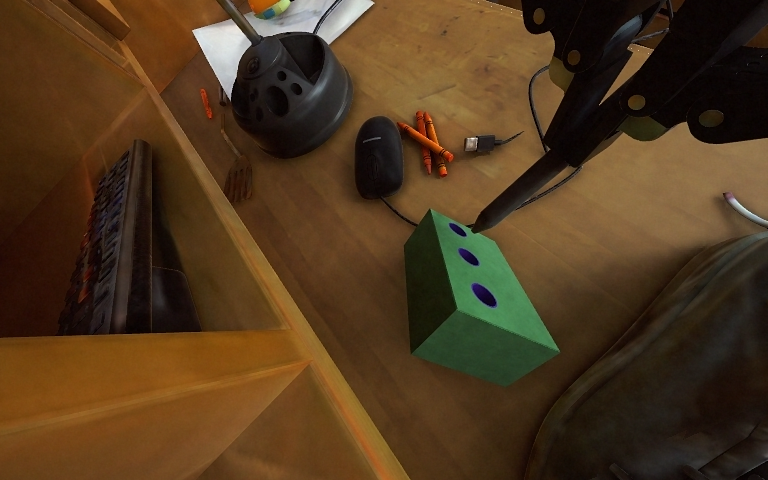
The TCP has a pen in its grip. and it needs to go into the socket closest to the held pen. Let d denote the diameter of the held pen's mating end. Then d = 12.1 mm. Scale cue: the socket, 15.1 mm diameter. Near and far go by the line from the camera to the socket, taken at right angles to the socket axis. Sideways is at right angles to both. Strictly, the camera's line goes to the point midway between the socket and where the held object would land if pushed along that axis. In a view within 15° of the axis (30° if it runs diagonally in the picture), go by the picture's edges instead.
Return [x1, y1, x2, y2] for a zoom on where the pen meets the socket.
[430, 170, 570, 310]
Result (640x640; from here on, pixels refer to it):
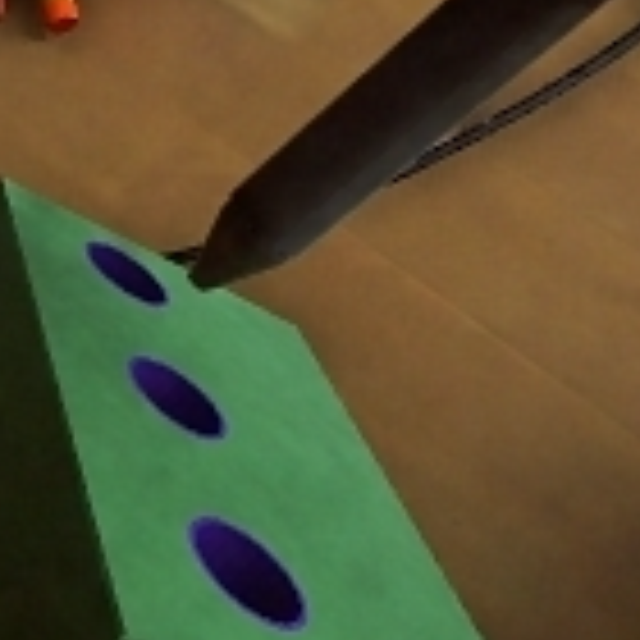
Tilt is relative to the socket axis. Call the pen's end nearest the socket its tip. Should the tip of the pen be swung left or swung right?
It should be swung right.
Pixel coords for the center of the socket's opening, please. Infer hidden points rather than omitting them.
(177, 397)
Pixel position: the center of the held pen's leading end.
(193, 285)
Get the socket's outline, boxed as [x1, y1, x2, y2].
[133, 360, 221, 435]
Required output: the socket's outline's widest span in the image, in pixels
109 px
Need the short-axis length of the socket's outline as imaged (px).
40 px
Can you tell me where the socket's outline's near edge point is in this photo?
(164, 413)
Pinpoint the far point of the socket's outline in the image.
(189, 382)
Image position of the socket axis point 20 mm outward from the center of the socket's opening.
(269, 295)
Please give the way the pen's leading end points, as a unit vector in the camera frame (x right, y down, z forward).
[-0.57, 0.63, 0.52]
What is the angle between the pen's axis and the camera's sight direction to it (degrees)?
73°
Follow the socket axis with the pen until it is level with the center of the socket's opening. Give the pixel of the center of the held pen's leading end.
(123, 368)
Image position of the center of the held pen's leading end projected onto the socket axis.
(250, 317)
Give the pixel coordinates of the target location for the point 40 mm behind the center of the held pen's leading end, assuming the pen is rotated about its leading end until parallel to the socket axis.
(405, 37)
